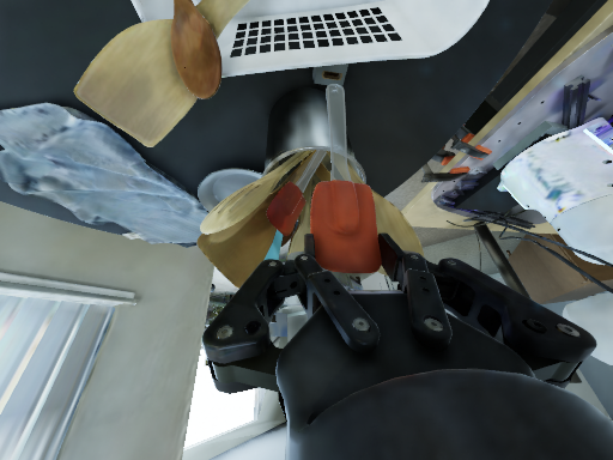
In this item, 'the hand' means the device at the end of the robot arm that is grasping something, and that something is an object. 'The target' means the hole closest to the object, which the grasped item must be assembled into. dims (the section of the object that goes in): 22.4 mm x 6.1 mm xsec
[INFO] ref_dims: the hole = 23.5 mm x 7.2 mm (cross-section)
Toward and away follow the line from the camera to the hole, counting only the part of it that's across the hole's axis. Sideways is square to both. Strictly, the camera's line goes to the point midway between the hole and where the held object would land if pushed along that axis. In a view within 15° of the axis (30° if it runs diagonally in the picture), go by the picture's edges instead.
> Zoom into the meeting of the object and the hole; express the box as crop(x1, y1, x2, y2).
crop(290, 50, 410, 170)
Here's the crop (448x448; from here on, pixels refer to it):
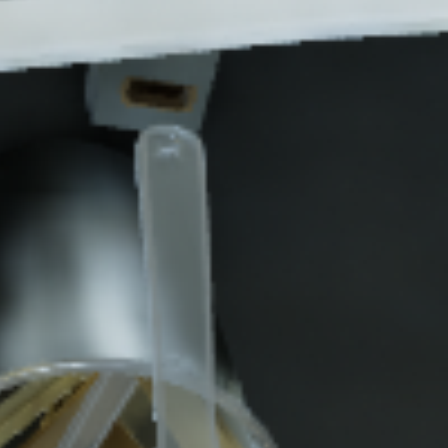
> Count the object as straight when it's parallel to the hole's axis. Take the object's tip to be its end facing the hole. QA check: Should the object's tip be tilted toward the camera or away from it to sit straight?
The tip should be tilted 2° away from the camera.
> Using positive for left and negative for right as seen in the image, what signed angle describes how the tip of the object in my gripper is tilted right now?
-7°
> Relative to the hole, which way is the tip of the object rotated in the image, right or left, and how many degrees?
Right, 7 degrees
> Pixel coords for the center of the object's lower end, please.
(167, 130)
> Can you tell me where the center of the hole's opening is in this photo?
(158, 95)
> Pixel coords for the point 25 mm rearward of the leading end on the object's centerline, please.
(170, 171)
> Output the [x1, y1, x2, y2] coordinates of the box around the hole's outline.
[127, 79, 189, 109]
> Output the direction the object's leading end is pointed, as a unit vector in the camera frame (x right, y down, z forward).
[0.02, -0.89, 0.46]
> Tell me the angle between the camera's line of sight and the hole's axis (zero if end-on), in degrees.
23
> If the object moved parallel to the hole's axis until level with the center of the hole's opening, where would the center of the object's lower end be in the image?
(158, 101)
